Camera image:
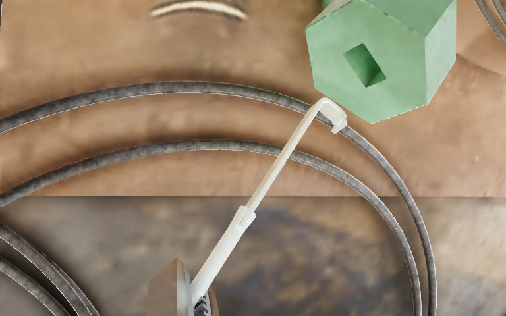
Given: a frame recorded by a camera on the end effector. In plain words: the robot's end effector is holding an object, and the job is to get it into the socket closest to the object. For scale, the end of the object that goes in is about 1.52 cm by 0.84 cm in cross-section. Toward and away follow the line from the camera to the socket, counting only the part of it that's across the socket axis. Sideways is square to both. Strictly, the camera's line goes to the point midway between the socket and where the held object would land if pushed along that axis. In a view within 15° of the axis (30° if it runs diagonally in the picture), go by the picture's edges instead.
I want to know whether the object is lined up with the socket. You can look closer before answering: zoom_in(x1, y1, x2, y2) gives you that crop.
zoom_in(210, 20, 420, 230)
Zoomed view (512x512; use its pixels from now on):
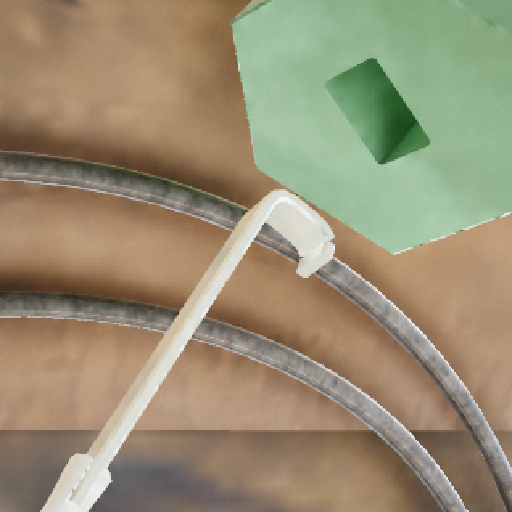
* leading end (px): x=298, y=217
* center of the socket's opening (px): x=376, y=112
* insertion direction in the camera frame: [0.54, -0.60, 0.59]
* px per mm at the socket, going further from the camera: 4.4
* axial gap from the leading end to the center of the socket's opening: 31.8 mm
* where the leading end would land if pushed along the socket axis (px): x=376, y=123
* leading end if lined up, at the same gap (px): x=299, y=207
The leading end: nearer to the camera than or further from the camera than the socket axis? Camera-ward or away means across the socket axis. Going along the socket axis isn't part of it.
further
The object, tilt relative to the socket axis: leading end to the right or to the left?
left
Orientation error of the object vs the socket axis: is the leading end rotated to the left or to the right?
left
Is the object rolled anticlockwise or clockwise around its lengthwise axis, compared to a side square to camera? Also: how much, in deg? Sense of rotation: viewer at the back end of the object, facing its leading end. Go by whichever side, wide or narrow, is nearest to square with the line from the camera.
13° clockwise
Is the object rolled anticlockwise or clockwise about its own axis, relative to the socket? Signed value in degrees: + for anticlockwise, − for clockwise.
13
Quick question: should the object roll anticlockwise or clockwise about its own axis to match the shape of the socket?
clockwise
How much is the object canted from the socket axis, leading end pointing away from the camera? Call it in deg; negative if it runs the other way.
-3
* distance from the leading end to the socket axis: 2.2 mm
